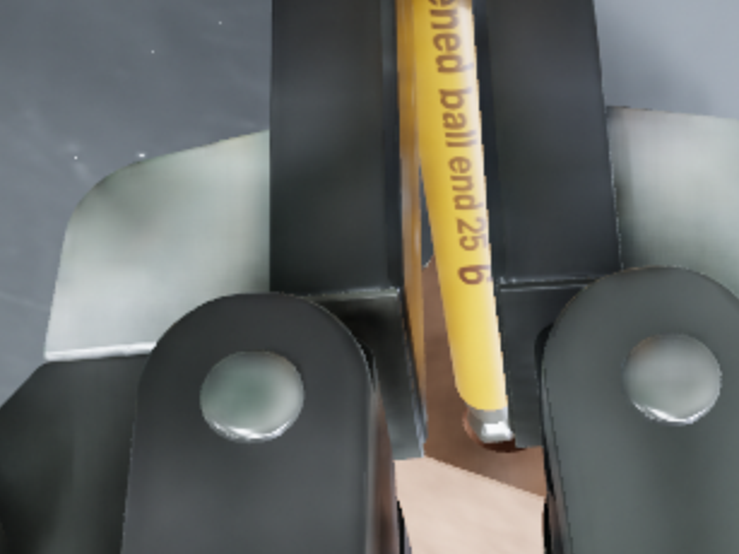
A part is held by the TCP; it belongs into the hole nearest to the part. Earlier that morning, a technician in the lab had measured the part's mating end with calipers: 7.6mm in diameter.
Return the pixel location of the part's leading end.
(495, 422)
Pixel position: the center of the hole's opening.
(508, 416)
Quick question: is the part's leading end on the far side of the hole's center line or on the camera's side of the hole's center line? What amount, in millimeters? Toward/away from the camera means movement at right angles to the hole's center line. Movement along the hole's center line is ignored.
Camera's side, 3.3 mm
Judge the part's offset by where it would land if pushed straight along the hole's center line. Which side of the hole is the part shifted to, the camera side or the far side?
The camera side, 3.3 mm.
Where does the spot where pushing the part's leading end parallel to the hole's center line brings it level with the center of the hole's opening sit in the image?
(497, 440)
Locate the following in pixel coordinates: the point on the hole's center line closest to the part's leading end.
(506, 398)
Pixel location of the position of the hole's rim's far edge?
(504, 382)
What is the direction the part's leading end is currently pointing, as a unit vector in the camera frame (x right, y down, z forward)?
[-0.02, 0.46, 0.89]
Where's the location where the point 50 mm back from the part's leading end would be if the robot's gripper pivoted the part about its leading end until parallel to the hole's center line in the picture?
(459, 87)
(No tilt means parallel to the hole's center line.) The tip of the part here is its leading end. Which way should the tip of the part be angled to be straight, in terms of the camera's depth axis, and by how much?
Toward the camera, 14.6°
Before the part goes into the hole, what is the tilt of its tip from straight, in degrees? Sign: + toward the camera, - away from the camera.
-14.6°
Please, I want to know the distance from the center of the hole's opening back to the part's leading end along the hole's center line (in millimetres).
3.3 mm
